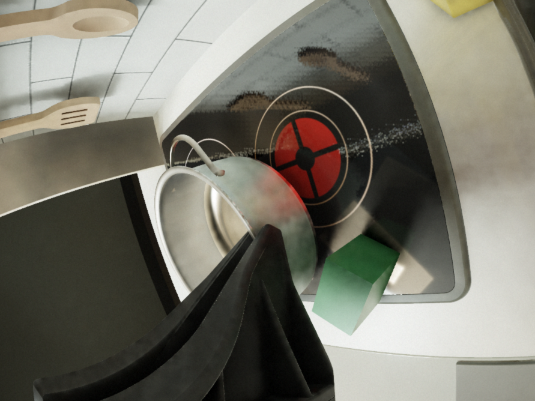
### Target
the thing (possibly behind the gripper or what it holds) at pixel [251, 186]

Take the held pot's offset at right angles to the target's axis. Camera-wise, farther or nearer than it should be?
Nearer
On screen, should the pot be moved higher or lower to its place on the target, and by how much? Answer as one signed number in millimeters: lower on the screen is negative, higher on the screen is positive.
+31.6 mm
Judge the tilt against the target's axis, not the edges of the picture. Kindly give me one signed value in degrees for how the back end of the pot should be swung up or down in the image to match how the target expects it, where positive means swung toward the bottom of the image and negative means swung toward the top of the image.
-7°
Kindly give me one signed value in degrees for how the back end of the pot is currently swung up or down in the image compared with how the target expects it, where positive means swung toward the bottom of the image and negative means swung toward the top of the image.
+7°
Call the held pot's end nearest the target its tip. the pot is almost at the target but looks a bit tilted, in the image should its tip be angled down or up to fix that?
its tip should be angled down.
